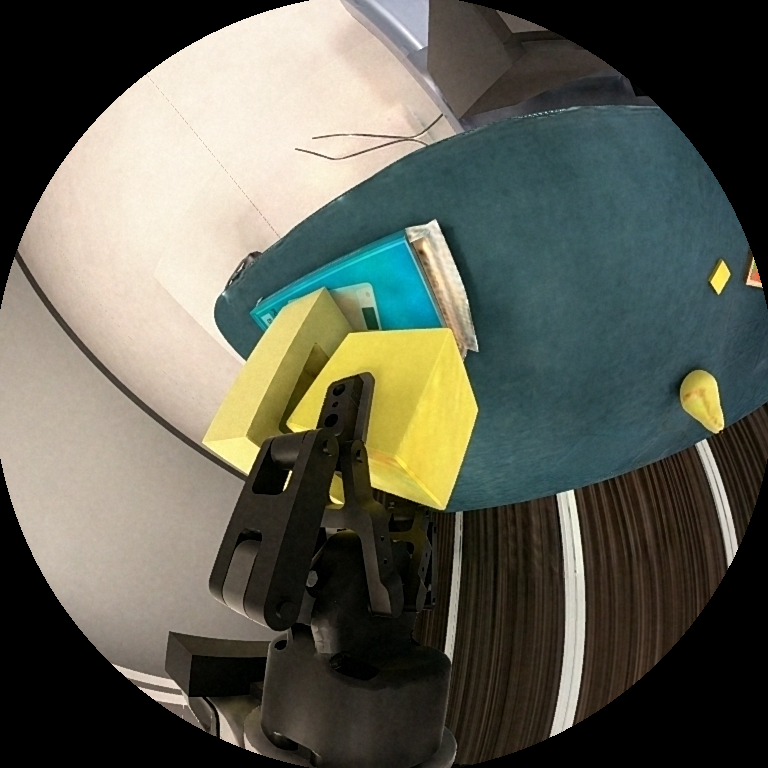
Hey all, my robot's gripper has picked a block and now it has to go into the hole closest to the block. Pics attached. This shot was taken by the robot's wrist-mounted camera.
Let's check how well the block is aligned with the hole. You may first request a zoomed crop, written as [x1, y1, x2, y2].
[240, 300, 500, 560]
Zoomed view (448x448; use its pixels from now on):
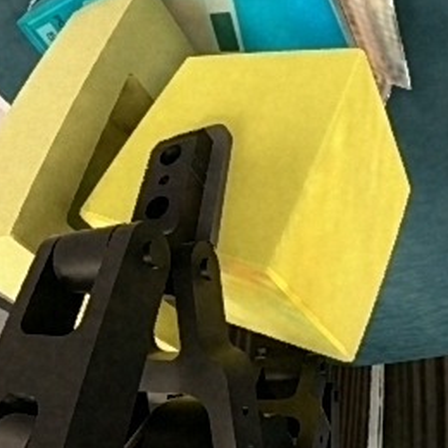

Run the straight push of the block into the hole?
No. Swing the block's back end 14.8° toward the top of the picture and 13.4° to the far side, pivoting on its leading end. Then slide it straight in.

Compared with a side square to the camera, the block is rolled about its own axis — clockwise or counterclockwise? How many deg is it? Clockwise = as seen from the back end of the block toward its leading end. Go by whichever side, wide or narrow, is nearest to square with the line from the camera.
29.0° clockwise
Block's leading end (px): (188, 189)
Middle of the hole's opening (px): (157, 196)
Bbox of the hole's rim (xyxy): [64, 69, 216, 318]
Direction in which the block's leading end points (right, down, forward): [-0.80, -0.06, 0.59]
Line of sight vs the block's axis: 47.1°
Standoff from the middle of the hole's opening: 14.7 mm
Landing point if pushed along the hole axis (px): (157, 195)
